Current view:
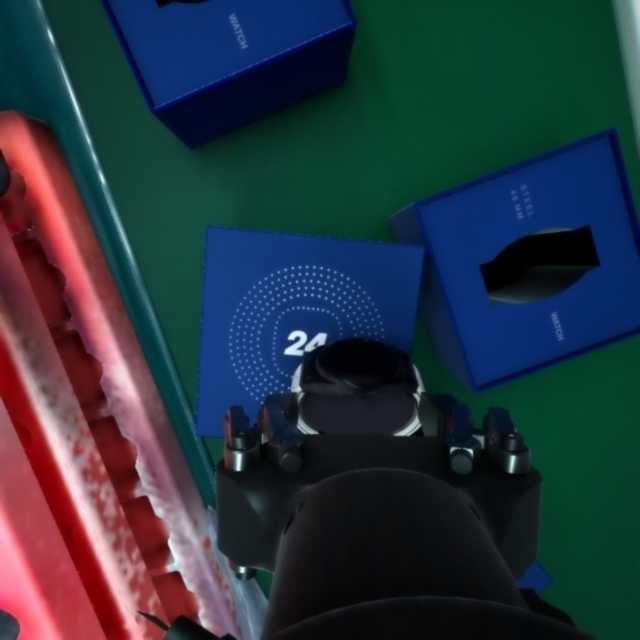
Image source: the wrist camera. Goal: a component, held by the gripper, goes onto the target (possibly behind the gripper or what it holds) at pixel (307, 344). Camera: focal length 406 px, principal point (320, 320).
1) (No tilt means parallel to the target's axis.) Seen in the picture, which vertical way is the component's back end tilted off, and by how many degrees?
Down, 20°

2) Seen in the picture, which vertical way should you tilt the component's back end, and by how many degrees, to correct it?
Up, 20°

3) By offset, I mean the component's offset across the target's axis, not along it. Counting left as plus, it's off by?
-28 mm

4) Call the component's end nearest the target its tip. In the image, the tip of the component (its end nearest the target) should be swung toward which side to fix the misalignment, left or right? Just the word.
left

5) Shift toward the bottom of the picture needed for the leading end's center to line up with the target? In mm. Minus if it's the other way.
3

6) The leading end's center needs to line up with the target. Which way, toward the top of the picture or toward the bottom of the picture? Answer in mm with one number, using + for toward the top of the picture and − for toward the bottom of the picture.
-3

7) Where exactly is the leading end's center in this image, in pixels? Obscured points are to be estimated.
(356, 341)

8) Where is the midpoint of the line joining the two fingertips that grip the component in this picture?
(356, 393)

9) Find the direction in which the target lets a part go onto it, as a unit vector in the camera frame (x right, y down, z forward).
[-0.03, -0.14, 0.99]

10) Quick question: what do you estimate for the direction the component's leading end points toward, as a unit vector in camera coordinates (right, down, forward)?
[0.03, -0.48, 0.88]

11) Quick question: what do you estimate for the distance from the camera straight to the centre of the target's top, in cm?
23.9 cm

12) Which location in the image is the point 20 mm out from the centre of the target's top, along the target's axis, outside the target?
(307, 351)

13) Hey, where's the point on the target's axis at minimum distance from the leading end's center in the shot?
(307, 347)

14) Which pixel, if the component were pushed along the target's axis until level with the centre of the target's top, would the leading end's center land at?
(354, 338)
